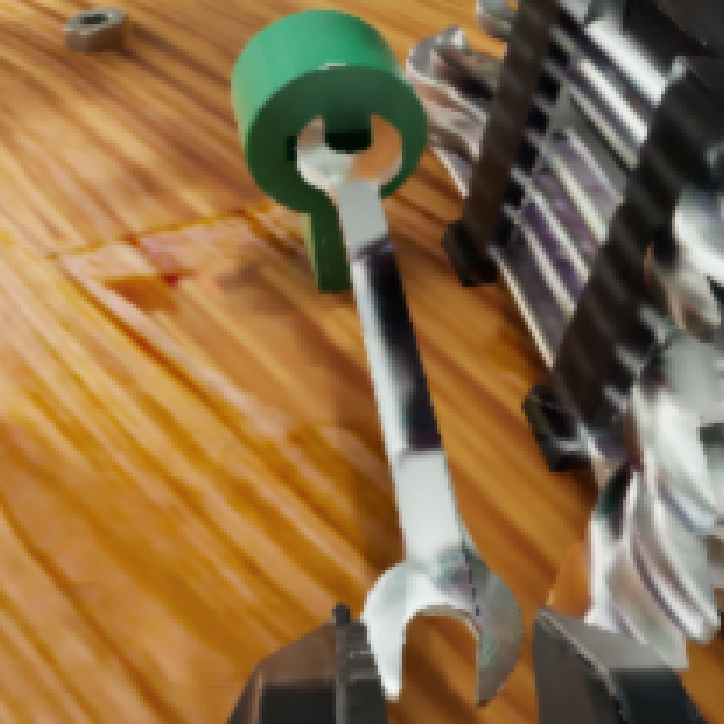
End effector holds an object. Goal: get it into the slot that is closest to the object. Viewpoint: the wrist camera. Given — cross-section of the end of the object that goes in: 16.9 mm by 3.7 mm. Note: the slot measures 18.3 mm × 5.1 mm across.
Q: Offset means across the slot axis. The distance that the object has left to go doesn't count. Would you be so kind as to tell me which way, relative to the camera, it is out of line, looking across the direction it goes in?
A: Toward the camera
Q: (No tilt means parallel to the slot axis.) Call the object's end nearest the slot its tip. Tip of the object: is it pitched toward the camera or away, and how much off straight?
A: Toward, 7°
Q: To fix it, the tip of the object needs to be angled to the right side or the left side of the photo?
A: It needs to be angled to the left side.
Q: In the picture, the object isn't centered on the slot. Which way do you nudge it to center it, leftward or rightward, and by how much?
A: Leftward, 2.3 mm
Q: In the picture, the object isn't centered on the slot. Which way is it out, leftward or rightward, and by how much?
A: Rightward, 2.3 mm
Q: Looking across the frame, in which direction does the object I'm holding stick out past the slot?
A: To the right.
